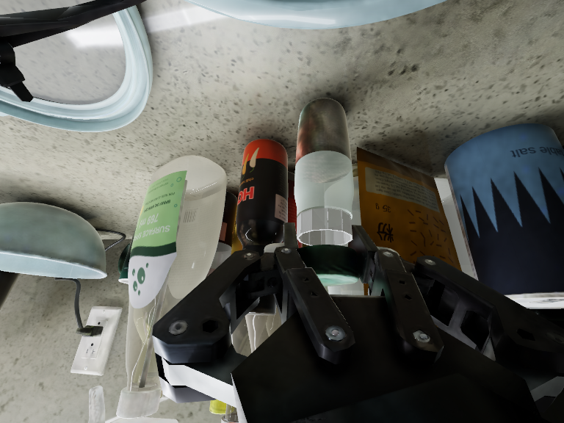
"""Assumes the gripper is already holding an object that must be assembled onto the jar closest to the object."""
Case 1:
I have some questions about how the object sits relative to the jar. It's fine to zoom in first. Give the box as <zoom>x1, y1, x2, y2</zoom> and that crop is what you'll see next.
<zoom>270, 200, 370, 300</zoom>
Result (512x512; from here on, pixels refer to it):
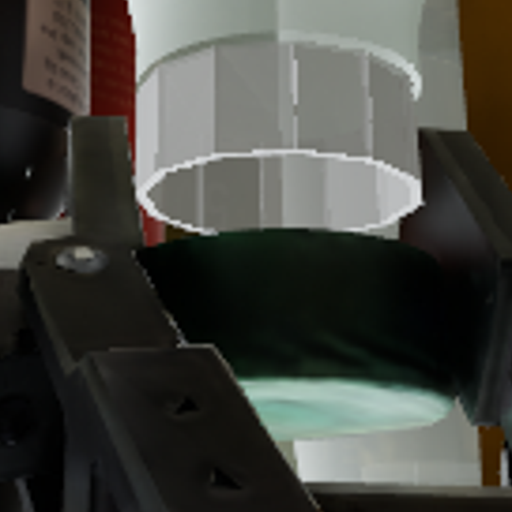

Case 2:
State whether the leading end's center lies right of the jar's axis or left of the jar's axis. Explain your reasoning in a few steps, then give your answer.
Leading end at [273, 276], jar at [278, 198]
Gap along the axis ≈ 9.2 mm
Pushed straight on, it lands at [272, 206]
Its miss has a component of 6.0 px left
Scale that way ≈ 7.89 px/mm
Offset = 6.0 / 7.89 = 0.8 mm
Final answer: left
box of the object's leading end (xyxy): [111, 223, 442, 317]
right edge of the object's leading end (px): [445, 271]
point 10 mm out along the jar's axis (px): [280, 275]
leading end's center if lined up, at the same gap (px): [279, 269]
